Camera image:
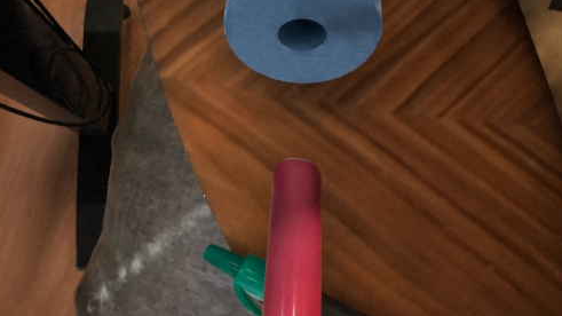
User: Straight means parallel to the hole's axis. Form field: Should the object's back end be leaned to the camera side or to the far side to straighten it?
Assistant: The back end should be leaned 4.7° to the camera side.
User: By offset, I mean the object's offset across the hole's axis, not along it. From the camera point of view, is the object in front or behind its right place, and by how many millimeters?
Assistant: Behind, 2.3 mm
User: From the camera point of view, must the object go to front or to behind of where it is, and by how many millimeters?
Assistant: To front, 2.3 mm
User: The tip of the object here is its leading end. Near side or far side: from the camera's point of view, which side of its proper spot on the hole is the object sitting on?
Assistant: Far side
